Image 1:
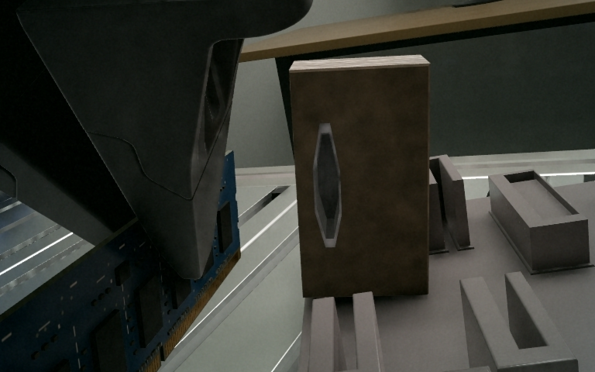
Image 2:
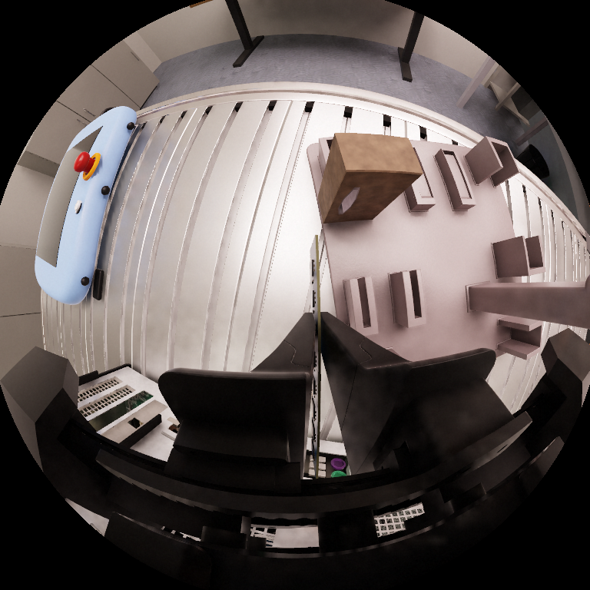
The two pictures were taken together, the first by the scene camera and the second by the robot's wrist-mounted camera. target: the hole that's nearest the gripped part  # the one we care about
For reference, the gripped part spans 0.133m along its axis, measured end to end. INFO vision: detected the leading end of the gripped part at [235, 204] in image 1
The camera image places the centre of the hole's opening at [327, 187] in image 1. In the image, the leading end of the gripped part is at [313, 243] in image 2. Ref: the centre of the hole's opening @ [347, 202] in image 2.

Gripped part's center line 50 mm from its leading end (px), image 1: [162, 280]
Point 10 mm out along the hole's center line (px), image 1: [326, 198]
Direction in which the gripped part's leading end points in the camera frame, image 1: [0.19, -0.26, 0.95]
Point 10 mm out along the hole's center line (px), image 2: [351, 218]
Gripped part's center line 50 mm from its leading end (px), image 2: [315, 340]
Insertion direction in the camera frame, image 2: [-0.14, -0.99, -0.01]
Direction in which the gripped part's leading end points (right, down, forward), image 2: [-0.02, -1.00, 0.03]
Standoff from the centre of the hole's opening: 23 mm
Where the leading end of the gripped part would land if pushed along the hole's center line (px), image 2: [306, 203]
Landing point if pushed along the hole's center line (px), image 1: [246, 179]
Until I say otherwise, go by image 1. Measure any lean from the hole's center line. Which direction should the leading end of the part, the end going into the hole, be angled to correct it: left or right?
left
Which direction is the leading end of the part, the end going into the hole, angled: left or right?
right
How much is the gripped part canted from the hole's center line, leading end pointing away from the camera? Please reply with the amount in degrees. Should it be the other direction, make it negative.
0
